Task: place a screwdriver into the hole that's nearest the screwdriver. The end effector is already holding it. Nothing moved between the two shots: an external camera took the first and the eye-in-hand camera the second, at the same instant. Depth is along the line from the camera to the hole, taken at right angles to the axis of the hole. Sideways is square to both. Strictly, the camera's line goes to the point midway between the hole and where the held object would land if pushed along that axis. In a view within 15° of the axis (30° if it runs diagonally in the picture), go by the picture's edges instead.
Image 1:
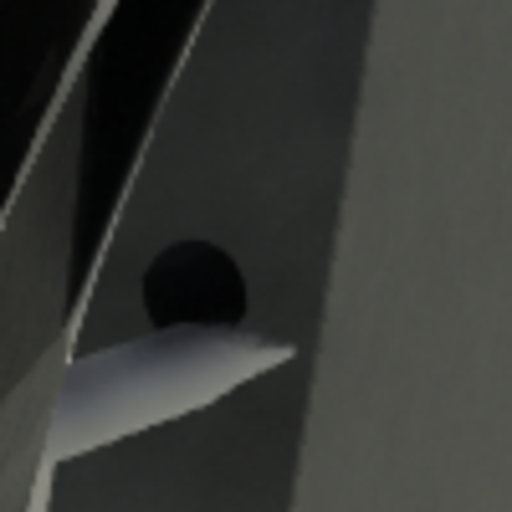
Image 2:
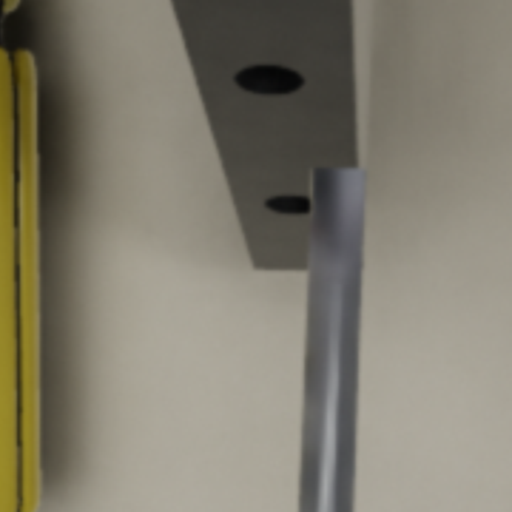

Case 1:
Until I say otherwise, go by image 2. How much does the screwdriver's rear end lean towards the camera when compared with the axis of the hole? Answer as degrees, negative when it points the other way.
1
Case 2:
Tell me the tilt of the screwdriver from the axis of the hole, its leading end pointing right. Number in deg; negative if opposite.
0
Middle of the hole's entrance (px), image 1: (194, 294)
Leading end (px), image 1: (254, 340)
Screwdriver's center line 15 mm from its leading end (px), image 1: (172, 371)
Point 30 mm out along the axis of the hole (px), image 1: (23, 363)
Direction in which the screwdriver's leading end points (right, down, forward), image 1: [0.25, -0.16, 0.95]
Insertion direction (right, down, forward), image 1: [0.26, -0.18, 0.95]
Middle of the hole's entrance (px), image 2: (269, 80)
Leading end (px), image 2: (338, 170)
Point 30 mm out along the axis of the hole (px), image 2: (254, 390)
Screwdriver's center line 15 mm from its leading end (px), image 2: (333, 325)
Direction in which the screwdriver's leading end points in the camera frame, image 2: [0.04, -0.99, 0.16]
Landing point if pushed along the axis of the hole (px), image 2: (342, 81)
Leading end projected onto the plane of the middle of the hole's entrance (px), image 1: (301, 320)
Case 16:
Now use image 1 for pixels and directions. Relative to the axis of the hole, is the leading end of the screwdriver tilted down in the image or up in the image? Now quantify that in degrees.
1° down
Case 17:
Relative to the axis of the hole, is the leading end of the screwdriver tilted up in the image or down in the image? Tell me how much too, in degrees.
1° down
